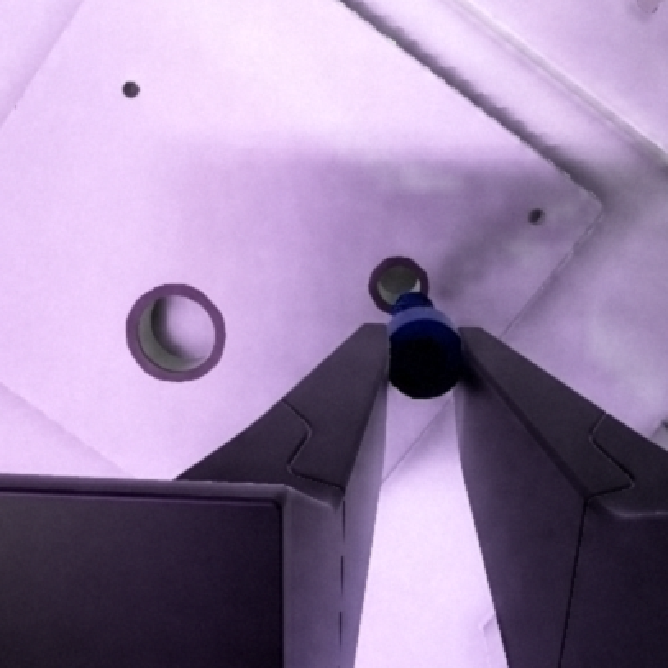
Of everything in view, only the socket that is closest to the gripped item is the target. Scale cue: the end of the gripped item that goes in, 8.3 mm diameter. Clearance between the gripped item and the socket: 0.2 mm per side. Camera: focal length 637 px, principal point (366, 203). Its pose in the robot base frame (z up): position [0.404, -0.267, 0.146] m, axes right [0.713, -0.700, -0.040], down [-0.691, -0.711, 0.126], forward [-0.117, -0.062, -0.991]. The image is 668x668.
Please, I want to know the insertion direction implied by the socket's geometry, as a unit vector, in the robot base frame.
[0.00, 0.00, -1.00]
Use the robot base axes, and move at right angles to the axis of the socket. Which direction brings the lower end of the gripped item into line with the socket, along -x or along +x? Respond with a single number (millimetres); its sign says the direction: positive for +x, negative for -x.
0.1
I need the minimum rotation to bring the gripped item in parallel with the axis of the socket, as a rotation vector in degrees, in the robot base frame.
[0, -2, 0]
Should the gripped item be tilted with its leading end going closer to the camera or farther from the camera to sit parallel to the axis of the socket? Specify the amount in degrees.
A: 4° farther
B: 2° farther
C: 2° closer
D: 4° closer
C
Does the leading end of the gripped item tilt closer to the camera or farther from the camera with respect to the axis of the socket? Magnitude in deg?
2° farther
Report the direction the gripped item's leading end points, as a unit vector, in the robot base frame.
[-0.04, 0.00, -1.00]
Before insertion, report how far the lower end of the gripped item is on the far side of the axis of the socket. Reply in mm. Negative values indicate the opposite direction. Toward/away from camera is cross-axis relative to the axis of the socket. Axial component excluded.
3.2
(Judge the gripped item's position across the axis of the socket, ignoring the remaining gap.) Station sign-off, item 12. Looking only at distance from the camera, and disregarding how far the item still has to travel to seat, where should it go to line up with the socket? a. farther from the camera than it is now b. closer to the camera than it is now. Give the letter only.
b
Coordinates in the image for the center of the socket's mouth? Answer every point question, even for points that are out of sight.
(398, 286)
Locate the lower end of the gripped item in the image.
(413, 311)
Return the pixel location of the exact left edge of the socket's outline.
(377, 288)
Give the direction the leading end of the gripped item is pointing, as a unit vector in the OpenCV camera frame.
[0.01, -0.10, 1.00]
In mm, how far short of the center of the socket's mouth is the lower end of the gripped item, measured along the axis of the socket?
Hard to tell from nearly end-on: roughly 3 to 17 mm. A side view would settle it.
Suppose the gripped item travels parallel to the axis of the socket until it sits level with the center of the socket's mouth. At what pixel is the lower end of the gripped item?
(411, 300)
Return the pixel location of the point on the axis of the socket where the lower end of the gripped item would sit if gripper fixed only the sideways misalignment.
(399, 296)
